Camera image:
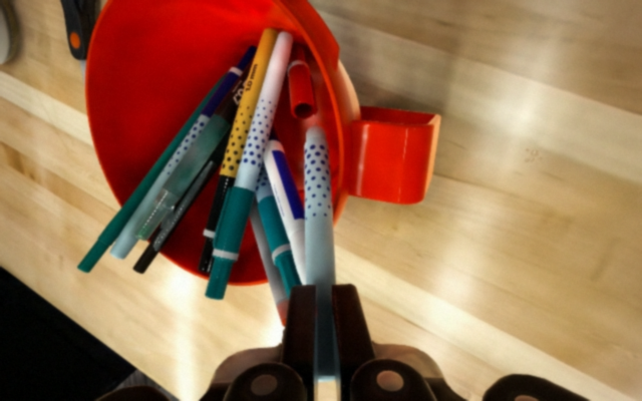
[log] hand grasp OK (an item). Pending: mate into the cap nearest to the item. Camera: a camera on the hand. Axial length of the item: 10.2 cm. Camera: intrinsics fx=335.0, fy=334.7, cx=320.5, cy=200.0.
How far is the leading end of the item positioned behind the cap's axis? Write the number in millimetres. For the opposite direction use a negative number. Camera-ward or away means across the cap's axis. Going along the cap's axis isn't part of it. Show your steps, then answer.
Leading end at [315, 121], cap at [303, 110]
Gap along the axis ≈ 15.1 mm
Pushed straight in, it lands at [312, 100]
Its miss has a component of 9.6 px toward the viewer
Scale that way ≈ 1.7 px/mm
Offset = 9.6 / 1.7 = 5.6 mm
Final answer: -5.6
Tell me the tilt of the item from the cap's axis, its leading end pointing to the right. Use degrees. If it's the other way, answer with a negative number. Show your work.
Leading end at [315, 121]
50 mm back along its center line: [318, 216]
If it were straight, that would be at [329, 216]
The difference has a component of 10.8 px to the left
At about 2.81 px/mm, that's 10.8 / 2.81 = 3.8 mm
Its rear end leans asin(3.8 / 50) = 4° that way, so its leading end points to the right
Final answer: 4
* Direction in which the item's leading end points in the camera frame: [-0.03, -0.81, 0.59]
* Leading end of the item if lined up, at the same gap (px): [306, 132]
